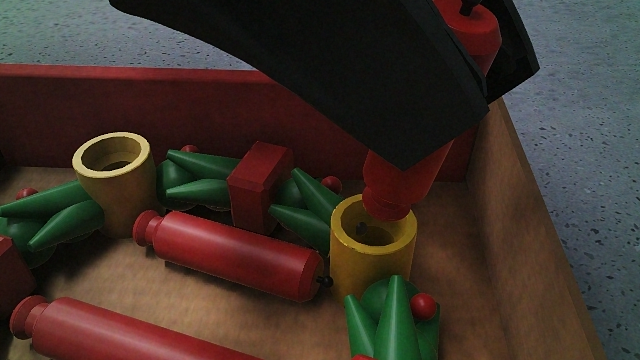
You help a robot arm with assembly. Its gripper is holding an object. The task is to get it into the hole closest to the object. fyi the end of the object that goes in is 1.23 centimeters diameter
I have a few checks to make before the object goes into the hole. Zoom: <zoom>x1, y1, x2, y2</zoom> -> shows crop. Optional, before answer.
<zoom>270, 130, 470, 330</zoom>
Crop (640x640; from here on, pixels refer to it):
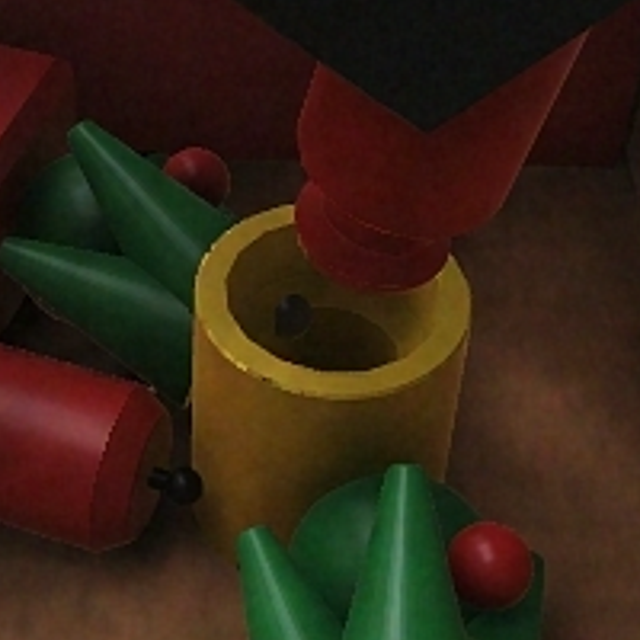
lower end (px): (366, 241)
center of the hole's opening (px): (333, 292)
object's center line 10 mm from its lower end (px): (402, 155)
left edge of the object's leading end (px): (290, 223)
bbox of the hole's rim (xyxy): [226, 220, 440, 371]
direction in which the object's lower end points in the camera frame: [-0.17, 0.67, 0.73]
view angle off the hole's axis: 45°
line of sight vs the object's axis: 43°
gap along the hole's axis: 0.0137 m
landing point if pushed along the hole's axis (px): (353, 362)
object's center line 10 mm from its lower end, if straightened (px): (377, 142)

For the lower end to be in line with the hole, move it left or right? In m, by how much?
0.0022 m left

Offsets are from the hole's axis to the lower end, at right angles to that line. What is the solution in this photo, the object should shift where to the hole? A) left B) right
A

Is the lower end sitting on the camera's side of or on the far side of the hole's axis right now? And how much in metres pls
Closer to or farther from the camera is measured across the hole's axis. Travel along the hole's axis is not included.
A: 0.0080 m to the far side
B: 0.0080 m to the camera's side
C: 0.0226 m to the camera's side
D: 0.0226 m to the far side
B

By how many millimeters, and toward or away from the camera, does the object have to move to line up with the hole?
8.0 mm away from the camera.

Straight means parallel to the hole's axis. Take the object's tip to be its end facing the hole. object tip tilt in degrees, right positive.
-11

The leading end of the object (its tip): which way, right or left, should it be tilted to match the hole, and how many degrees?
Right, 11°
